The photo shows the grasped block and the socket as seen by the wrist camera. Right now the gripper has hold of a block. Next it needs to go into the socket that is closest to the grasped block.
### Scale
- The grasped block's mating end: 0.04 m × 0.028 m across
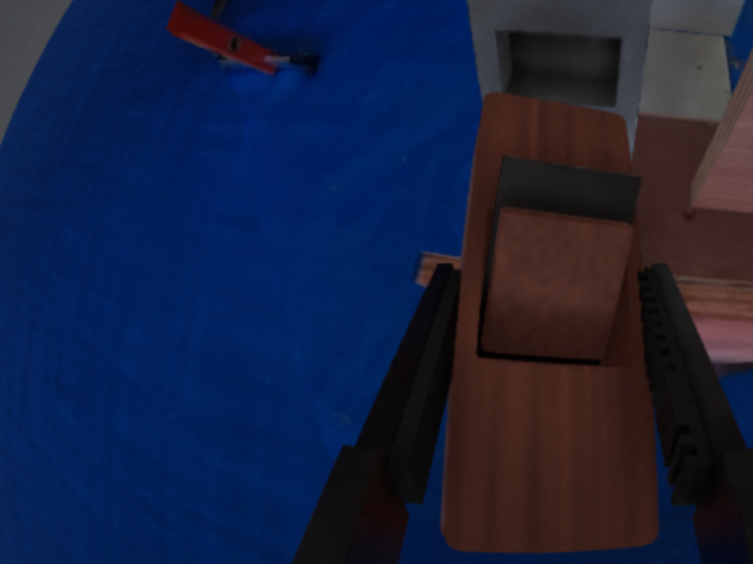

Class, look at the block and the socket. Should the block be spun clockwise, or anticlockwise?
anticlockwise
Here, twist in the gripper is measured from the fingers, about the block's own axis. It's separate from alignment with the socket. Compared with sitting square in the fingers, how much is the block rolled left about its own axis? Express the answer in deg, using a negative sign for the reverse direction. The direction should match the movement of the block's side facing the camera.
-14
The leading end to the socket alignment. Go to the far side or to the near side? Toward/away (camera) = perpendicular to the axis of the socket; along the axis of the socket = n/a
Near side
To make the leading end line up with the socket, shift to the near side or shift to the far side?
Near side
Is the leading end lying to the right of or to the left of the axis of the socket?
Right
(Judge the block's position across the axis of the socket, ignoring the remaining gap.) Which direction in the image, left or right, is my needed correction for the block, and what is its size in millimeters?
Left, 0.9 mm
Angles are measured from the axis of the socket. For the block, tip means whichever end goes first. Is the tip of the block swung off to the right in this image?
No.
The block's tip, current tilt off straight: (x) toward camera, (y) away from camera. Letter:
x
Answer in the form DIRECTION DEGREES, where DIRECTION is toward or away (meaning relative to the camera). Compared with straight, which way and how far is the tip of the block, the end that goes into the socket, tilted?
toward 3
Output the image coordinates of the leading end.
(545, 135)
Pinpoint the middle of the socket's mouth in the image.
(558, 69)
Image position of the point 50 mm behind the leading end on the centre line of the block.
(543, 293)
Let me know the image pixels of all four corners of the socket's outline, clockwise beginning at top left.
(495, 30), (621, 38), (615, 107), (502, 98)
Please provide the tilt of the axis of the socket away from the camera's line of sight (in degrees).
37 deg
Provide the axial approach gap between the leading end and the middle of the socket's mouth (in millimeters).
29.0 mm
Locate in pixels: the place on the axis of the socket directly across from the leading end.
(544, 127)
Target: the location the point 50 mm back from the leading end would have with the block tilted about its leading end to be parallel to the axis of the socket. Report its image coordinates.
(511, 283)
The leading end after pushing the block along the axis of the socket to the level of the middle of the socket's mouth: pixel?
(559, 77)
